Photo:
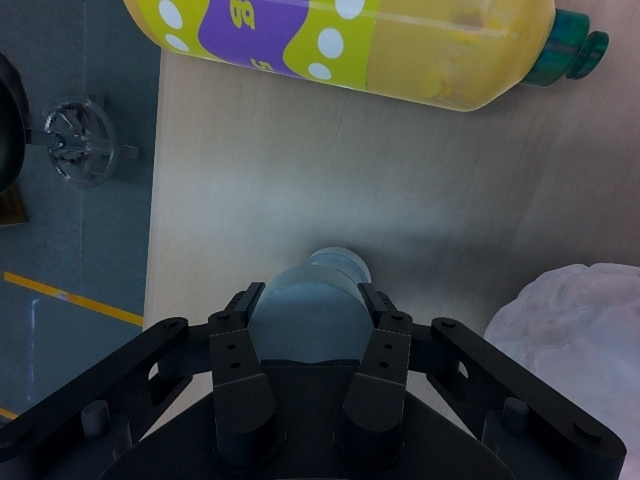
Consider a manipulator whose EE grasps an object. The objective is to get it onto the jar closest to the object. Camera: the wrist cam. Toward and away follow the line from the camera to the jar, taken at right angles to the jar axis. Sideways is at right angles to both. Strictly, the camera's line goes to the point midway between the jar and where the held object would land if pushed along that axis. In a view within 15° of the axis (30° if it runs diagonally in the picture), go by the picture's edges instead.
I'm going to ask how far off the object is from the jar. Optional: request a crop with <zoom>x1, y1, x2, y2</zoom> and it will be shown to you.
<zoom>220, 180, 440, 400</zoom>
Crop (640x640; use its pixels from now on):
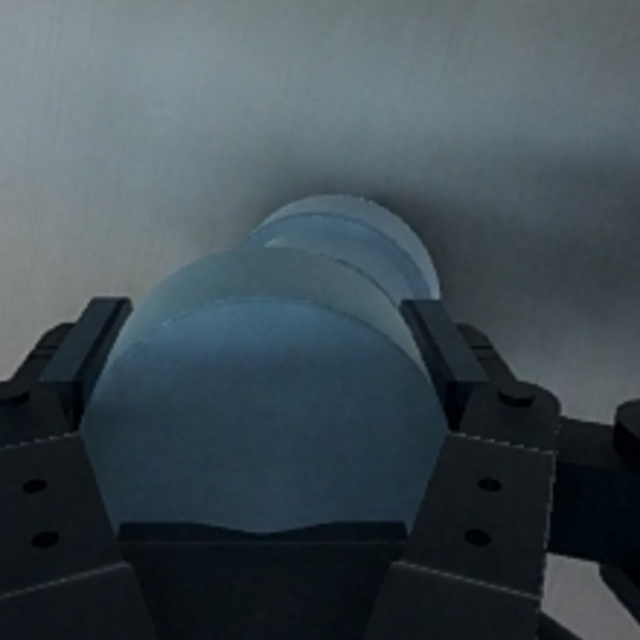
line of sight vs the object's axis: 28 deg
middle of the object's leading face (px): (265, 397)
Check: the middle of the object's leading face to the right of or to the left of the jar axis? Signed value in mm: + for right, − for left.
-2.7
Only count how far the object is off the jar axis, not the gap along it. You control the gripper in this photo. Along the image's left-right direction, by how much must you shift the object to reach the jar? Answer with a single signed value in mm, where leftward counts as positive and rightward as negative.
-2.7 mm
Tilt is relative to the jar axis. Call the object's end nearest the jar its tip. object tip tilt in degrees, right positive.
-13
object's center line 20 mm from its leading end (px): (264, 464)
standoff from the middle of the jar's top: 32.3 mm
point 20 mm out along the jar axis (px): (283, 396)
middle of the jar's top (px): (305, 353)
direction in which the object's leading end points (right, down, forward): [-0.02, -0.21, 0.98]
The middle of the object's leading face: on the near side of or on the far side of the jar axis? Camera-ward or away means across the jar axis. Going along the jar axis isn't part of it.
near side
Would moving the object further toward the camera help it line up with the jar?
No
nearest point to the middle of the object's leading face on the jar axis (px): (266, 428)
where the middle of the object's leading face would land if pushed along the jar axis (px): (304, 327)
